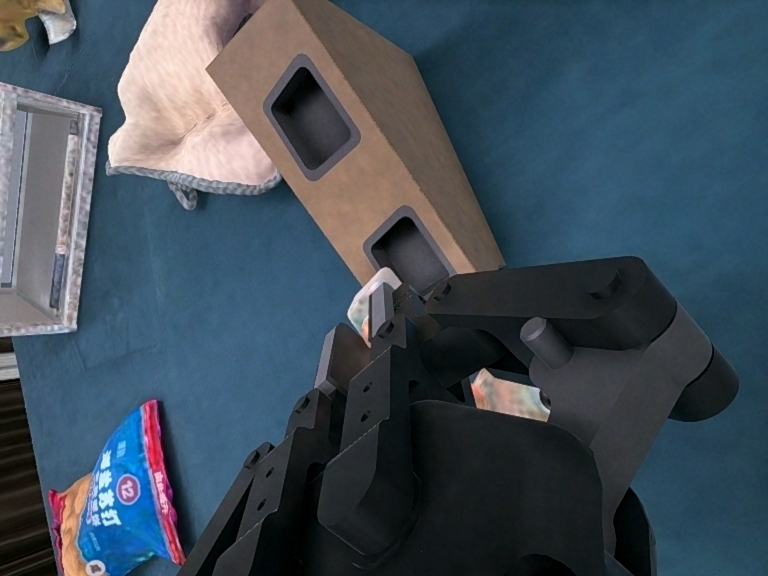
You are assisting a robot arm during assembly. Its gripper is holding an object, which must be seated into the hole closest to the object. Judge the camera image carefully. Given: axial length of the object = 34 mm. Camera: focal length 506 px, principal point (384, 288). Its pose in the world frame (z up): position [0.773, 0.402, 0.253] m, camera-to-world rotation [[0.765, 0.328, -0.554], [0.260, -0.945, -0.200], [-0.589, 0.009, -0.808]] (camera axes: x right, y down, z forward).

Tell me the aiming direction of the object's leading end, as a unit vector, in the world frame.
[-0.55, 0.10, -0.83]
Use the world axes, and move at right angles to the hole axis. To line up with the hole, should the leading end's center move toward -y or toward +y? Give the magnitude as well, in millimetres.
15.6 mm +y
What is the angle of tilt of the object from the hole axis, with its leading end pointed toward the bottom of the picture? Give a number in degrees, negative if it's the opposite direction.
8
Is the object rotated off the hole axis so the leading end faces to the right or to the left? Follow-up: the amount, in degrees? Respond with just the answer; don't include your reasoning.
13° left
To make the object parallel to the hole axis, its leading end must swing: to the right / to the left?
Right
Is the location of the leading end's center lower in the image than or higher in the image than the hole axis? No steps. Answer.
Lower
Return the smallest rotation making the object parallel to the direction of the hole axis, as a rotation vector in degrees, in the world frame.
[8, -11, -7]
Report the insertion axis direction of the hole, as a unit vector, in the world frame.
[-0.37, 0.27, -0.89]
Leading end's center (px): (388, 307)
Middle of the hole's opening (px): (406, 262)
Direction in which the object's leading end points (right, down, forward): [0.09, -0.28, 0.95]
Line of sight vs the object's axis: 19°
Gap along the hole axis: 10.9 mm
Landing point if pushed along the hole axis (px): (396, 296)
